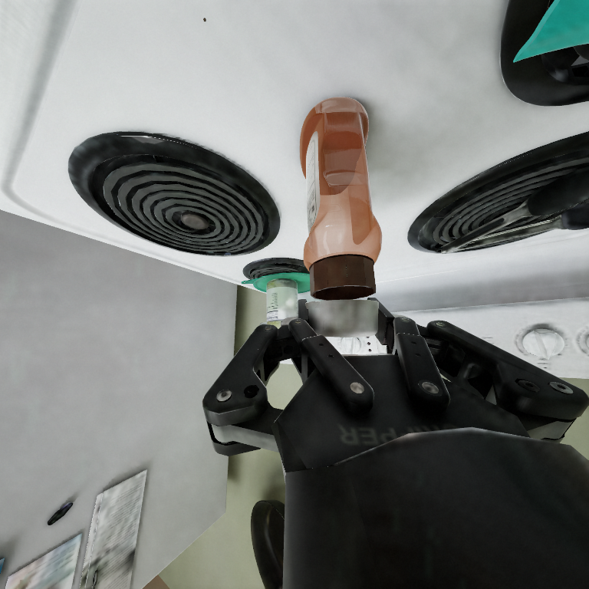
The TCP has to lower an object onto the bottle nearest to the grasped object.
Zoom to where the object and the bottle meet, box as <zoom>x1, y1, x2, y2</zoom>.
<zoom>270, 250, 410, 390</zoom>
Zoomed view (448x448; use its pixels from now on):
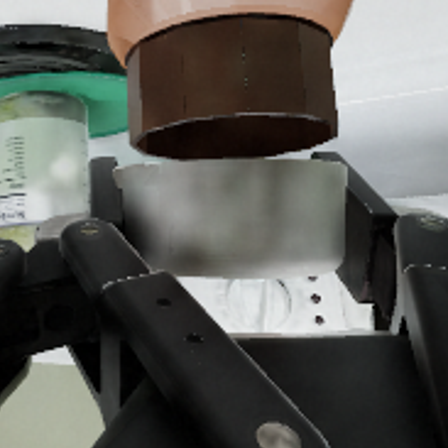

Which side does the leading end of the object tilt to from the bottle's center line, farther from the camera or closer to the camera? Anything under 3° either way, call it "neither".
Closer

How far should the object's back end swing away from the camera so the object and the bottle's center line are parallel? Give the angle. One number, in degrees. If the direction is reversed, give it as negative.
-7

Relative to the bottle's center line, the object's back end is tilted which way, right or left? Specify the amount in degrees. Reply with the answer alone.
Left, 2°

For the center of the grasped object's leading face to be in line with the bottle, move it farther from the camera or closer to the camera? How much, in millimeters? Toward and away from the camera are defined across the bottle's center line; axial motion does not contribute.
Hard to tell from this view: probably between 12 mm closer and 1 mm closer. I'd look again from closer, or from another side.
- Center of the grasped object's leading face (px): (224, 168)
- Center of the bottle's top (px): (231, 141)
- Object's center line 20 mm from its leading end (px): (227, 252)
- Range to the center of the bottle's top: 15.1 cm
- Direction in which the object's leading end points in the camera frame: [0.00, -0.99, 0.12]
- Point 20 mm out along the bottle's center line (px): (237, 227)
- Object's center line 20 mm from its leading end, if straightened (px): (230, 252)
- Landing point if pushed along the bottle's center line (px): (223, 147)
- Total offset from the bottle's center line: 6 mm
